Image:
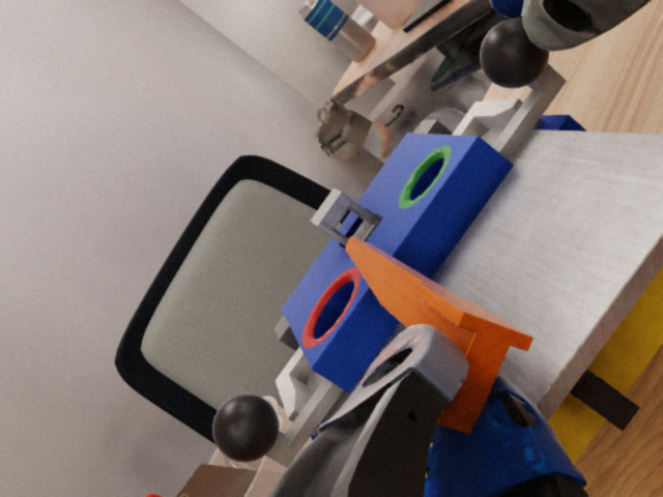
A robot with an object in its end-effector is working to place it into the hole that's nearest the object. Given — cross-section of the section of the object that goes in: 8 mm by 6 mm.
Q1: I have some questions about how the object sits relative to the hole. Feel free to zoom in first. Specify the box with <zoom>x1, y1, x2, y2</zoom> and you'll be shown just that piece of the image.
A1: <zoom>280, 180, 400, 300</zoom>
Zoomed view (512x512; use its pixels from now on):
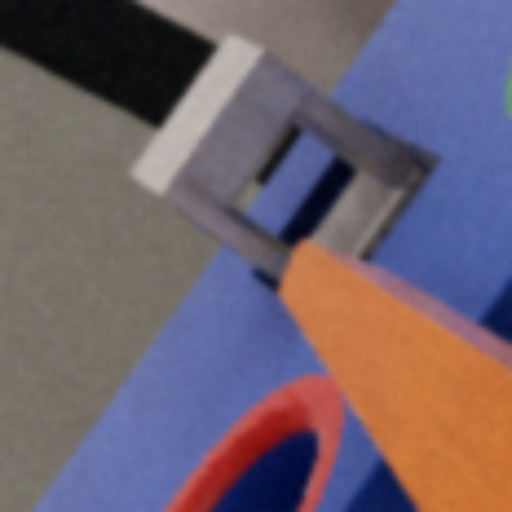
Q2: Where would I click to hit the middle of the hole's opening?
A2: (316, 199)
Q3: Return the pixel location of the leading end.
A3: (332, 283)
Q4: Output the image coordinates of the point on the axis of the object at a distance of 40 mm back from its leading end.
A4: (482, 383)
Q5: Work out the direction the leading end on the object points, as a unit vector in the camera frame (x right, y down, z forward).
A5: [-0.21, -0.17, 0.96]
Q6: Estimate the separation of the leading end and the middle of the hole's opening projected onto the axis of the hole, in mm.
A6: 26.5 mm
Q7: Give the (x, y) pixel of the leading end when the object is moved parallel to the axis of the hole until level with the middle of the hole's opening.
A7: (259, 228)
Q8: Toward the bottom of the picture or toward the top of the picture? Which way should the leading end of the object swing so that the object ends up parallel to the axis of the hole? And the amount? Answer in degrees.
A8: up, 1.0°
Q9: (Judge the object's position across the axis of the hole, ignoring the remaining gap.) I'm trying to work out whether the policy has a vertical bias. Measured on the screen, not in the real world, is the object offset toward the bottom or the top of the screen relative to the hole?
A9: Bottom
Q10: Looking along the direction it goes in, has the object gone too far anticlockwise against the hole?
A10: Yes
